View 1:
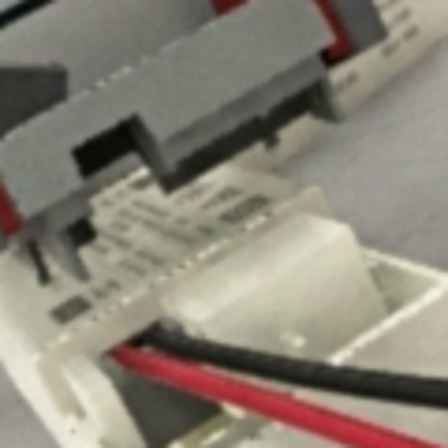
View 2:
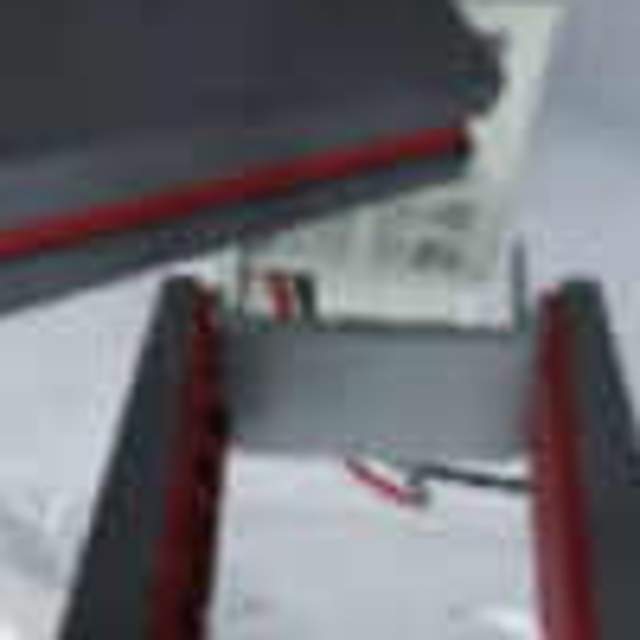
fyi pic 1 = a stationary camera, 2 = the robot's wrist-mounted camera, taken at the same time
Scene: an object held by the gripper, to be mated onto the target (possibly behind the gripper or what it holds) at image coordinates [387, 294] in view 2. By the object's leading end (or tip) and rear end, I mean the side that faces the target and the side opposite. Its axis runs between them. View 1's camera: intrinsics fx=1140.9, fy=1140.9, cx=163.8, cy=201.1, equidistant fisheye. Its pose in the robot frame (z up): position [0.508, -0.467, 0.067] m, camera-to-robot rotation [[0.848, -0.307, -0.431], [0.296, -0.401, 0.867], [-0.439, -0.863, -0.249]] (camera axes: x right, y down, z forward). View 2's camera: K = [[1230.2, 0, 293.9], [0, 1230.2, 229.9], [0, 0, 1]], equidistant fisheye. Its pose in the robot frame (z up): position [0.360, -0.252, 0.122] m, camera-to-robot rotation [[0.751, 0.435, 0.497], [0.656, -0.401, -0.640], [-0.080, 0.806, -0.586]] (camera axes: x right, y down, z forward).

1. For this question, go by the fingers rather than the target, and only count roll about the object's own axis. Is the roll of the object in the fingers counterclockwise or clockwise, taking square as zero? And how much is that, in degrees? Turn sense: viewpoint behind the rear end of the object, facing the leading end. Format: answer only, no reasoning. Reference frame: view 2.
0°

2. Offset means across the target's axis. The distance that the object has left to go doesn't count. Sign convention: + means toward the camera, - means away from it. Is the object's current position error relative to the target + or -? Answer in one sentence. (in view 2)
The error is +.

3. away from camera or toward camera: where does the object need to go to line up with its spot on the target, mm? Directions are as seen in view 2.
away from camera, 9.1 mm

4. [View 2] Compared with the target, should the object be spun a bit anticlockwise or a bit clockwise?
clockwise

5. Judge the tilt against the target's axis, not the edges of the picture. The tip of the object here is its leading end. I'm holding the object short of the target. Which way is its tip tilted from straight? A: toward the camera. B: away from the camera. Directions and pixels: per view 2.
B

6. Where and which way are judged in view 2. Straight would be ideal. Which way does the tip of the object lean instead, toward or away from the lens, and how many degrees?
Away from the lens, 10°
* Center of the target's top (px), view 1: [252, 262]
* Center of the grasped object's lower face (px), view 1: [190, 209]
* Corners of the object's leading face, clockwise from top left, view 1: [41, 288], [276, 148], [350, 123], [82, 286]
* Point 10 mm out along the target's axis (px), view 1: [214, 183]
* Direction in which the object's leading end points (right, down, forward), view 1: [0.49, 0.87, 0.07]
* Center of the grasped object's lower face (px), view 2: [382, 296]
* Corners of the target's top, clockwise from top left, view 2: [317, 263], [464, 274], [452, 323], [314, 313]
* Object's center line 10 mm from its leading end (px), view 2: [380, 353]
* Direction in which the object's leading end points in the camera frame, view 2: [0.08, -0.69, 0.72]
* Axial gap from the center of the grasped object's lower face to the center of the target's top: 6.3 mm
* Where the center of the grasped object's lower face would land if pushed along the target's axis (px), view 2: [383, 257]
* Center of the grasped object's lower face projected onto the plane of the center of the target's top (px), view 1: [214, 255]

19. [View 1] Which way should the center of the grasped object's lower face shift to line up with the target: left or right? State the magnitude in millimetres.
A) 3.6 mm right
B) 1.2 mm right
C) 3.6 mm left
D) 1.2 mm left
A

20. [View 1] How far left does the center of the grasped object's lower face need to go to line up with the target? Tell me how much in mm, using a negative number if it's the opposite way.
-3.6
